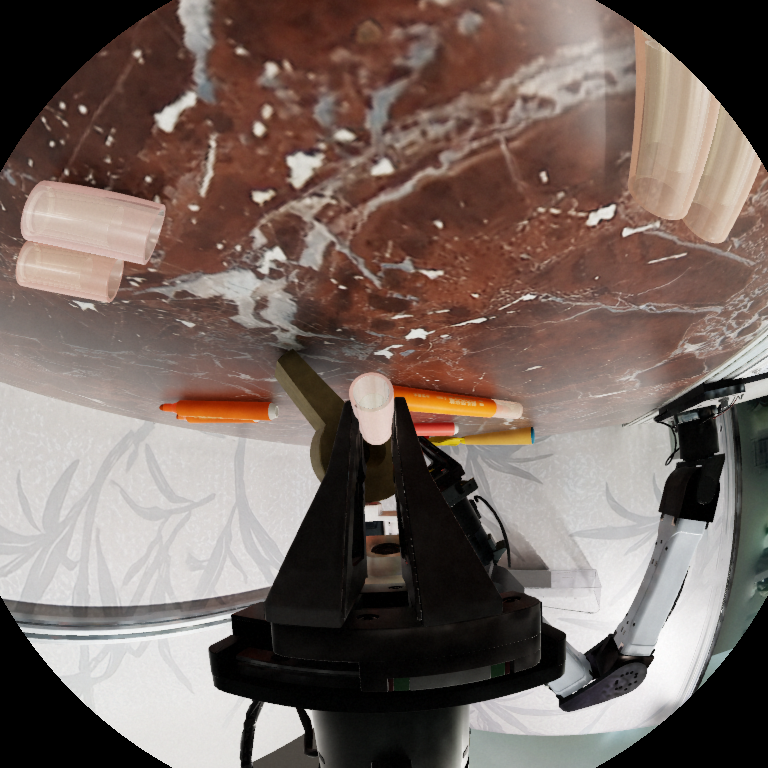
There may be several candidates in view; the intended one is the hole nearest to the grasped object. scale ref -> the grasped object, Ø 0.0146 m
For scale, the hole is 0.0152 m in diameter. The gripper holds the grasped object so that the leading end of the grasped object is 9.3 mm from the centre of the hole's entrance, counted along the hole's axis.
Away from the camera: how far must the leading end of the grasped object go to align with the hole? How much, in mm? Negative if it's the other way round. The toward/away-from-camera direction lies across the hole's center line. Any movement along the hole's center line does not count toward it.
-2

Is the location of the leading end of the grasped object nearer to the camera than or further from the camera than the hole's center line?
further

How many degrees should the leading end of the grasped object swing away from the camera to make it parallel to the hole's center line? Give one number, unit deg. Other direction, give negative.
-21

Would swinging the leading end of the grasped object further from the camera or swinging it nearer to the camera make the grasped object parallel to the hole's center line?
nearer

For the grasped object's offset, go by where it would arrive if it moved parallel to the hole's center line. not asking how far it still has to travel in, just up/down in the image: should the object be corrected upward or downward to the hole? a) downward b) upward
a

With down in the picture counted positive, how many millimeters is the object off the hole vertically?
-9 mm

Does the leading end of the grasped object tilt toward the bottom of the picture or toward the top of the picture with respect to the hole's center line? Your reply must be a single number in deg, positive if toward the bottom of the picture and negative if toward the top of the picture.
+18

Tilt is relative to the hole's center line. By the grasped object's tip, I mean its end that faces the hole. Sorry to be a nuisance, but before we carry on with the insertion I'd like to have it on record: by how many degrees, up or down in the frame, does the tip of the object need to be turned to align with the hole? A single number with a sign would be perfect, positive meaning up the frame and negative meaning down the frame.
+18°
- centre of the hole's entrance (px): [370, 451]
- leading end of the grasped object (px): [376, 429]
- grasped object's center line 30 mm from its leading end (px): [372, 399]
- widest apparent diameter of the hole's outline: 34 px
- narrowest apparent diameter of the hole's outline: 31 px
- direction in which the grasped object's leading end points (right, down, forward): [0.03, 0.47, 0.88]
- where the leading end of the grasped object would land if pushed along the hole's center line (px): [369, 431]
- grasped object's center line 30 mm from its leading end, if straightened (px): [409, 417]
